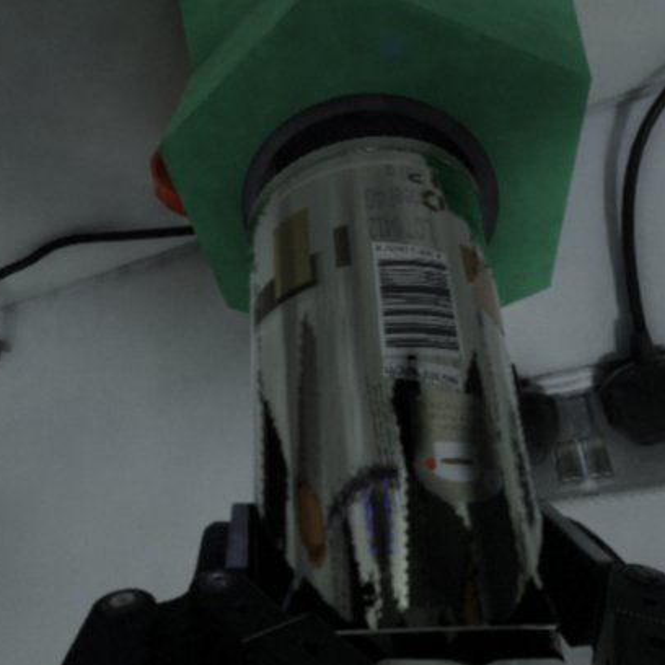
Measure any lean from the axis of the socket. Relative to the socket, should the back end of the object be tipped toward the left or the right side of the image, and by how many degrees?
Toward the left side, 11 degrees

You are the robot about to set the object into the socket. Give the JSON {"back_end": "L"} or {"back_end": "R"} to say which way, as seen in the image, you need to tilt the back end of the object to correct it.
{"back_end": "L"}

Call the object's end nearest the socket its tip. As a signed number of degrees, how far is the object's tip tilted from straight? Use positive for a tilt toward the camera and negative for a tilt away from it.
+10°

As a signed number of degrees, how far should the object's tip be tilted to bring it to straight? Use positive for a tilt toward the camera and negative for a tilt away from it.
-10°

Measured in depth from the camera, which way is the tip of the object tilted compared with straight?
Toward the camera

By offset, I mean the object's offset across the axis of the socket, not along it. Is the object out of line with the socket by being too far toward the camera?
Yes
